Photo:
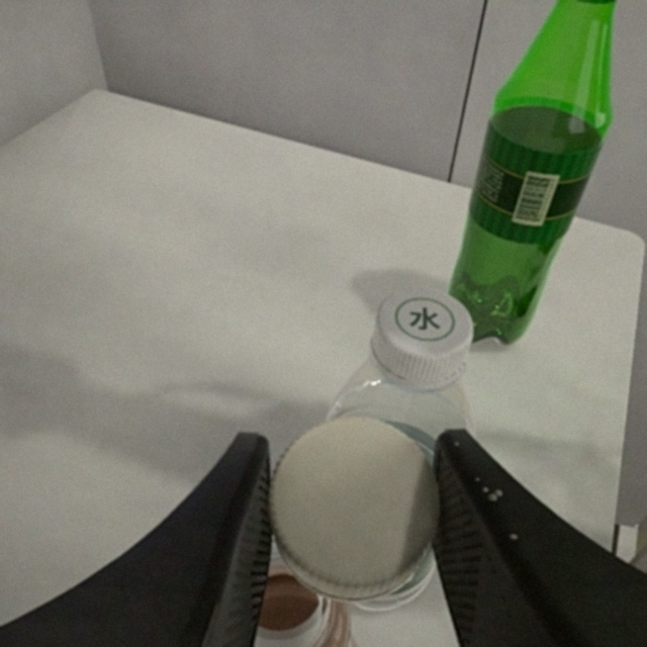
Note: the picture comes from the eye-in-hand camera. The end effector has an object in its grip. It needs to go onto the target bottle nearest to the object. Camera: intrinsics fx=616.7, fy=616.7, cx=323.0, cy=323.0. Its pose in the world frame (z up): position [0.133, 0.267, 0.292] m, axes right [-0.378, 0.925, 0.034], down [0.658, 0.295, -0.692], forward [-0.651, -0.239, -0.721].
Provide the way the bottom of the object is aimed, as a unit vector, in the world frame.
[-0.20, -0.03, -0.98]
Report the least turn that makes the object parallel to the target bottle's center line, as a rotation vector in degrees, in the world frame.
[2, -12, 0]
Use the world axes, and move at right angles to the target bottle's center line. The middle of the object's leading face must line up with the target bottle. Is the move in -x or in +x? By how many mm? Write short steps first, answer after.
Move right ≈ -15.0 mm, along [-0.34, 0.94, 0.00]
Move away from the camera ≈ -0.3 mm, along [-0.94, -0.34, 0.00]
x: -15.0 × -0.34 + -0.3 × -0.94 = 5.4 mm
Answer: +x, 5.4 mm
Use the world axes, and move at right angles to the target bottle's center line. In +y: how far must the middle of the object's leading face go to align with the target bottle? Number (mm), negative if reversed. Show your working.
Move right ≈ -15.0 mm, along [-0.34, 0.94, 0.00]
Move away from the camera ≈ -0.3 mm, along [-0.94, -0.34, 0.00]
y: -15.0 × 0.94 + -0.3 × -0.34 = -14.0 mm
Answer: -14.0
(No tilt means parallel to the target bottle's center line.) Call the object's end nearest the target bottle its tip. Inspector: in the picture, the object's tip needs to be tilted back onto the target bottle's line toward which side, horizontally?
Left
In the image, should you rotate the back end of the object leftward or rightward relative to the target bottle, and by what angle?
Rightward, 2°
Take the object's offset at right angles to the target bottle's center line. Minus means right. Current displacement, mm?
-15.0 mm
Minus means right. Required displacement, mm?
15.0 mm
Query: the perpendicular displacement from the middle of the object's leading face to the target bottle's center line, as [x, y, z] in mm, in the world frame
[5.4, -13.9, 0.0]
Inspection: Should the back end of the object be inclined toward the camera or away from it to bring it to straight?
The back end should be inclined 12° away from the camera.
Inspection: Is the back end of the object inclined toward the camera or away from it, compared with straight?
The back end is inclined 12° toward the camera.
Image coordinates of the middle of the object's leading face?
(351, 517)
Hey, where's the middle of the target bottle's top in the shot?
(279, 584)
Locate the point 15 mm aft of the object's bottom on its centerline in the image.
(353, 494)
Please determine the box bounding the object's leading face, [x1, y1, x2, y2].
[272, 442, 430, 602]
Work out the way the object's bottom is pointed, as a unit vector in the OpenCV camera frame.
[0.01, 0.54, 0.84]
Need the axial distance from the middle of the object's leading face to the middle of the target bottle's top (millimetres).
36.0 mm
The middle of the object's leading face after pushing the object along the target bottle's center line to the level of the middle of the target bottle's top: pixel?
(341, 586)
